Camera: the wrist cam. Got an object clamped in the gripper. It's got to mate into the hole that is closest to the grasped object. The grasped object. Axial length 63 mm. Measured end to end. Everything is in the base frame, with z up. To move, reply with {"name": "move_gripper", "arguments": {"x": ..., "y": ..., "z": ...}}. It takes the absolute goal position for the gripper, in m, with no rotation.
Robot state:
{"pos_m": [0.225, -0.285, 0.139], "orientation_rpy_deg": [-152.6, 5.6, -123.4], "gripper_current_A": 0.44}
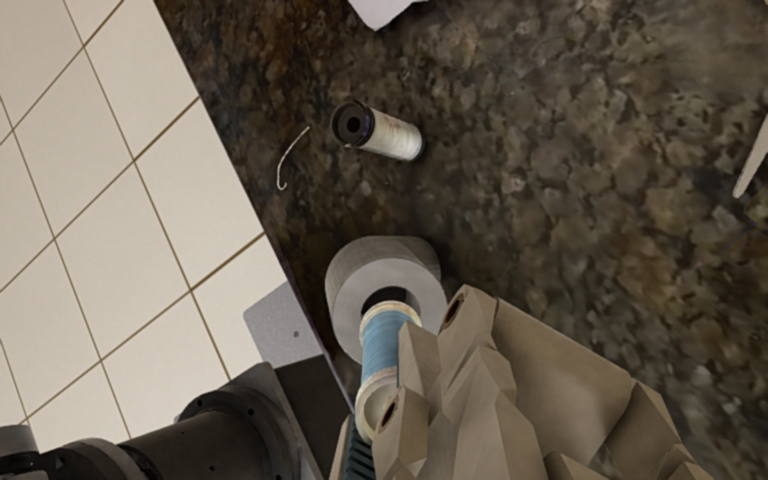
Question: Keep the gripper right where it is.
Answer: {"name": "move_gripper", "arguments": {"x": 0.225, "y": -0.285, "z": 0.139}}
